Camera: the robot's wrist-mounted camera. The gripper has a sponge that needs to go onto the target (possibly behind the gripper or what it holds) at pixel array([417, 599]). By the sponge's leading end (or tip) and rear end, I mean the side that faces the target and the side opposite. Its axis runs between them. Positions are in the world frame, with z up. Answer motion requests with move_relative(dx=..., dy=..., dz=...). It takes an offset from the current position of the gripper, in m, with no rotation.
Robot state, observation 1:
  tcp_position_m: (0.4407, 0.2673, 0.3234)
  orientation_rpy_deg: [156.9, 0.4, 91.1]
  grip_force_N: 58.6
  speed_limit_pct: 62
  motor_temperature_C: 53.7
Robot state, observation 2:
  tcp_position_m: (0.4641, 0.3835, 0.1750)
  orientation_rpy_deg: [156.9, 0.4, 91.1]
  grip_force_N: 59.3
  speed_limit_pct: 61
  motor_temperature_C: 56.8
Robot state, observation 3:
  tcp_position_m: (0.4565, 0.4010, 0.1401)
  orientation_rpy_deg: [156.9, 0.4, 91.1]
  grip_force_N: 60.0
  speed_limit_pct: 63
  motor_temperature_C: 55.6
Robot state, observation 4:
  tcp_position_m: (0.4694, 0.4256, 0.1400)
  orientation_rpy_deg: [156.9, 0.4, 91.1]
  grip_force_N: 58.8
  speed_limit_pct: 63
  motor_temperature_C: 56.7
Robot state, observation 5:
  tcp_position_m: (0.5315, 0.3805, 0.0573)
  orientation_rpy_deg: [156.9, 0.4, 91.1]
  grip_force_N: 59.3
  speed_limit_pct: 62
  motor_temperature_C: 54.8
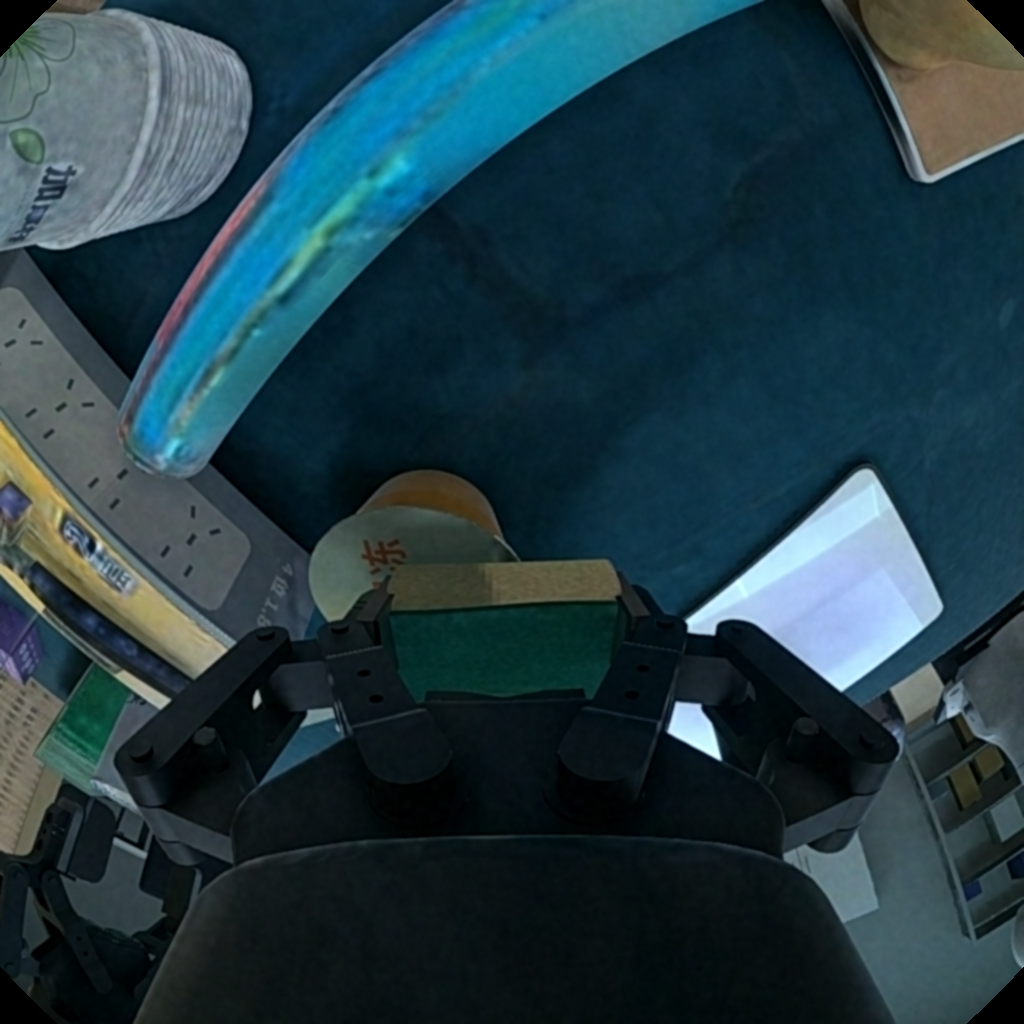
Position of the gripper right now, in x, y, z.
(0.5315, 0.3805, 0.0573)
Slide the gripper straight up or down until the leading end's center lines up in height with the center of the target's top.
move_relative(dx=0.0000, dy=0.0000, dz=-0.0126)
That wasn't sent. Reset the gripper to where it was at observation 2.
move_relative(dx=-0.0674, dy=0.0030, dz=0.1177)
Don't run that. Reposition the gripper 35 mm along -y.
move_relative(dx=0.0000, dy=-0.0350, dz=0.0000)
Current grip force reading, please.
59.3 N
